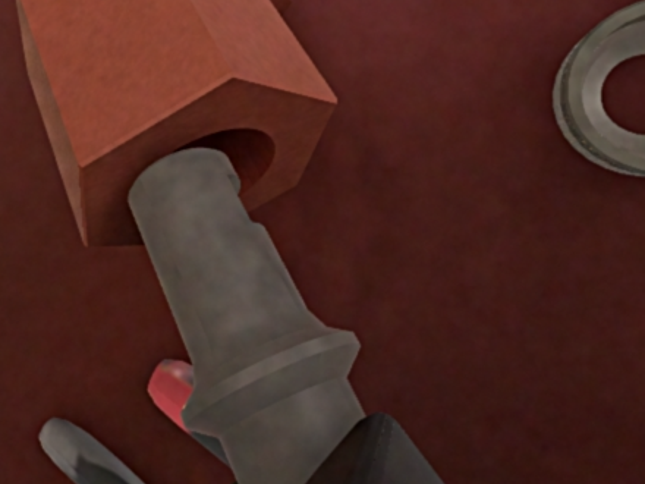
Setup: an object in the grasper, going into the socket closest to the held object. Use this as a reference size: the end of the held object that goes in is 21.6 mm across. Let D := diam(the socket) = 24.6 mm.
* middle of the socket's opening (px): (207, 177)
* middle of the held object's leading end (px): (177, 177)
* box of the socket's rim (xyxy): [136, 128, 275, 219]
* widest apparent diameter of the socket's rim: 150 px
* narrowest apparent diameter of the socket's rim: 71 px
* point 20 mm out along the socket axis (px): (260, 285)
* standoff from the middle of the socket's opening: 1.9 mm
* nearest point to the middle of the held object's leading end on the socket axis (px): (212, 187)

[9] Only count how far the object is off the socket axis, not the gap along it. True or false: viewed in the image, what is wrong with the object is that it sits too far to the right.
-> False

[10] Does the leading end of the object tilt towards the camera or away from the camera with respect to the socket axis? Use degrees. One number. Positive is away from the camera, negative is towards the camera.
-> -0.5

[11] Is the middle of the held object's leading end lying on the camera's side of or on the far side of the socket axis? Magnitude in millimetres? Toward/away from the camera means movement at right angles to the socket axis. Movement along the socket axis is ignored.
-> 7.7 mm to the camera's side

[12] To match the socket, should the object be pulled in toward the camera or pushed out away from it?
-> Pushed out

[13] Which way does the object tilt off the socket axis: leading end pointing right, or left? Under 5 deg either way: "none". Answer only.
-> none

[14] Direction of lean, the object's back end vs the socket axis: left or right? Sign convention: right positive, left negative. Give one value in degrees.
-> 0.2
